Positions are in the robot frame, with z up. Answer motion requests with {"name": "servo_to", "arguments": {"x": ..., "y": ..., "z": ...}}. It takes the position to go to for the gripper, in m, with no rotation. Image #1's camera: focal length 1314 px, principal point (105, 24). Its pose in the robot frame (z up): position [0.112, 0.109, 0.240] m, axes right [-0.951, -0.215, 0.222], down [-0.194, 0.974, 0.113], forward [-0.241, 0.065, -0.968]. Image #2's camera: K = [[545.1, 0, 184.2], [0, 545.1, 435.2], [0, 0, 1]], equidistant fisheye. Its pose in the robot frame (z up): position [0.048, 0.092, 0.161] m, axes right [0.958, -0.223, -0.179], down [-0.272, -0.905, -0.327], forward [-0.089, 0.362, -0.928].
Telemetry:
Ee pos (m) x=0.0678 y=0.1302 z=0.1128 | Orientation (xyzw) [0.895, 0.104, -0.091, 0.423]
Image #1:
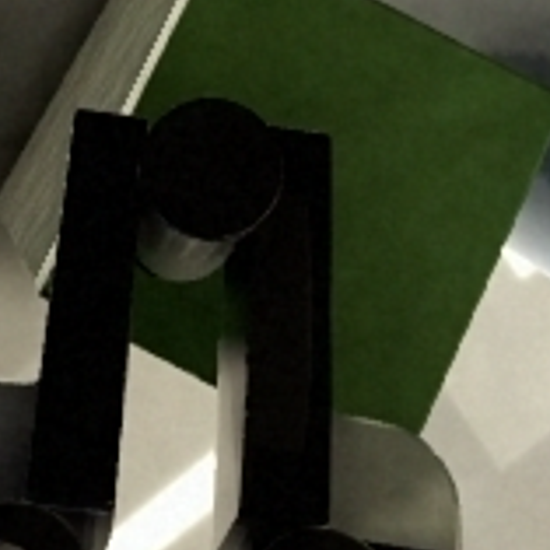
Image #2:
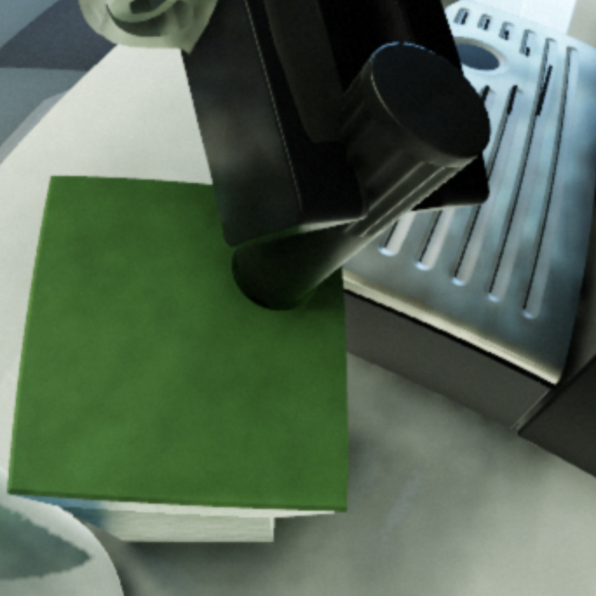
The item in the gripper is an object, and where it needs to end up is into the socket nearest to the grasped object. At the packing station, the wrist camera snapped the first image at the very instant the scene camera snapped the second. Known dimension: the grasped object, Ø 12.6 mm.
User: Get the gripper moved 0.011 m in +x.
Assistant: {"name": "servo_to", "arguments": {"x": 0.0788, "y": 0.1302, "z": 0.1128}}
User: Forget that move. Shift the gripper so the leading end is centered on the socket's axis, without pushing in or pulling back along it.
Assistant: {"name": "servo_to", "arguments": {"x": 0.0679, "y": 0.1299, "z": 0.1127}}
